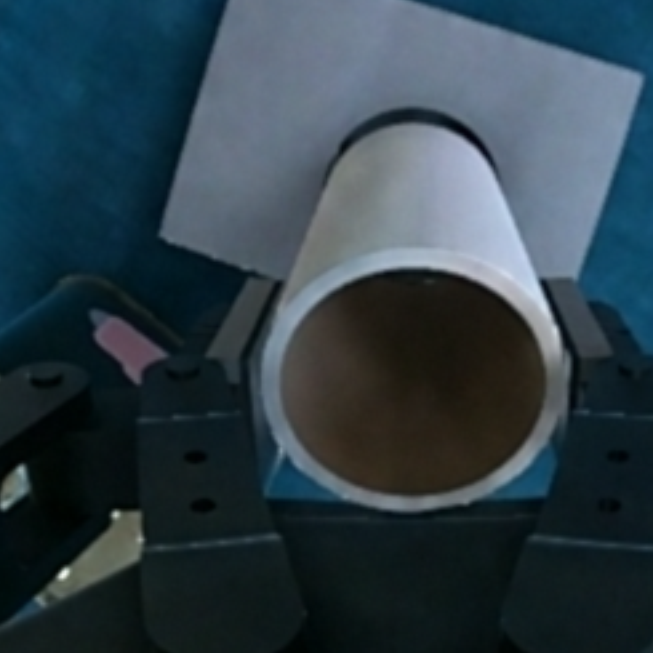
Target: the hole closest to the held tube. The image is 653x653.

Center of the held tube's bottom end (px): x=412, y=211
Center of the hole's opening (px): x=411, y=196
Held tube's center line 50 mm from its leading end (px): x=412, y=281
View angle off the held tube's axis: 16°
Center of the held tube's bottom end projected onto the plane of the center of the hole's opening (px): x=412, y=208

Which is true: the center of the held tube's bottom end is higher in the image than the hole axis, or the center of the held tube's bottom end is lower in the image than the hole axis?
Lower

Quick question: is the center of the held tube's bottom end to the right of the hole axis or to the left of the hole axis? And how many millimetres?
Right, 0.1 mm

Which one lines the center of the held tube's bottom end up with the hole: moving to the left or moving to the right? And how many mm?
Left, 0.1 mm

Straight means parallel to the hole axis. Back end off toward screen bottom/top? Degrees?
Toward screen bottom, 4°

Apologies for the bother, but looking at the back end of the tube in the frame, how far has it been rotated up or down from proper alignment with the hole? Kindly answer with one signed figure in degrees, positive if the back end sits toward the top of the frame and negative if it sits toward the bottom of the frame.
-4°
